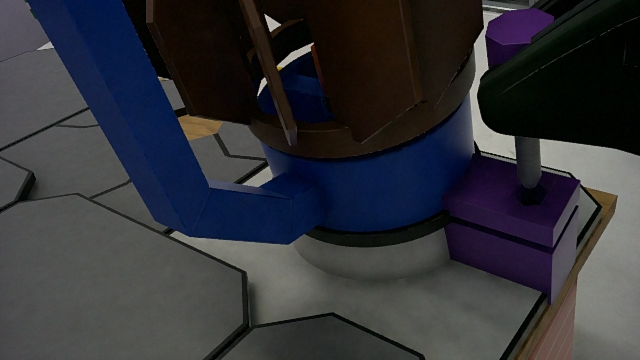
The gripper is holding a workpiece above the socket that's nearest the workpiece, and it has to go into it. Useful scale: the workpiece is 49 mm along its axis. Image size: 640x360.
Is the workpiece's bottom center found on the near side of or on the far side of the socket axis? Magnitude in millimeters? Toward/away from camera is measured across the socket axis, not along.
near side, 0.2 mm
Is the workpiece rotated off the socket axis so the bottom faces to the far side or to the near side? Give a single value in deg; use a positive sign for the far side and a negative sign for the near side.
1
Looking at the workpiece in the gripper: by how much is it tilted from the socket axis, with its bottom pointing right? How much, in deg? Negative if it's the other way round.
2
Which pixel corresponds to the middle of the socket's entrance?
(530, 193)
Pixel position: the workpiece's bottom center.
(530, 185)
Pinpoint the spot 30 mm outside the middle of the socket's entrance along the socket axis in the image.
(529, 104)
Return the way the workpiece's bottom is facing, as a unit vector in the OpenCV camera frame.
[0.27, 0.71, 0.65]
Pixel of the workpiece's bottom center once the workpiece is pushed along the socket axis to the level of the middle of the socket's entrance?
(530, 193)
